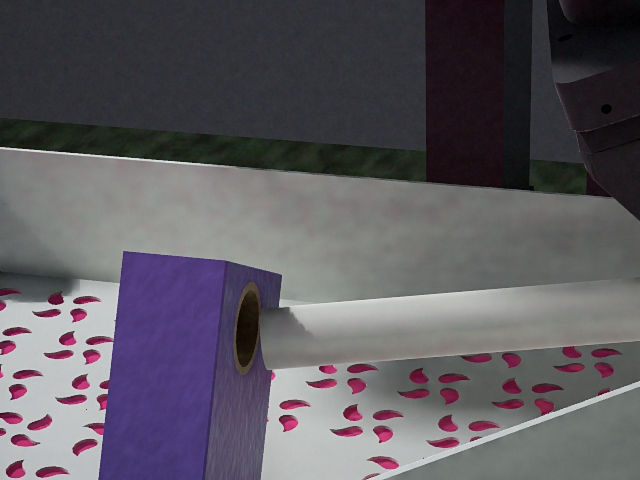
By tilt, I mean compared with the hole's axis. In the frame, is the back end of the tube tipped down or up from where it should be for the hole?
up
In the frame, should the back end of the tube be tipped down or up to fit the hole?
down
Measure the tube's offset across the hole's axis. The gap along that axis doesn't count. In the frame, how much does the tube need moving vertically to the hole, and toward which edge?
2.5 mm, toward the top edge
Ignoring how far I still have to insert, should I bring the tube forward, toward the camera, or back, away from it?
I should bring it forward.
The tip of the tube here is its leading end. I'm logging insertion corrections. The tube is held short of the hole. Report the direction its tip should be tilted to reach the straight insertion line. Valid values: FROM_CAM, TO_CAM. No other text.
FROM_CAM
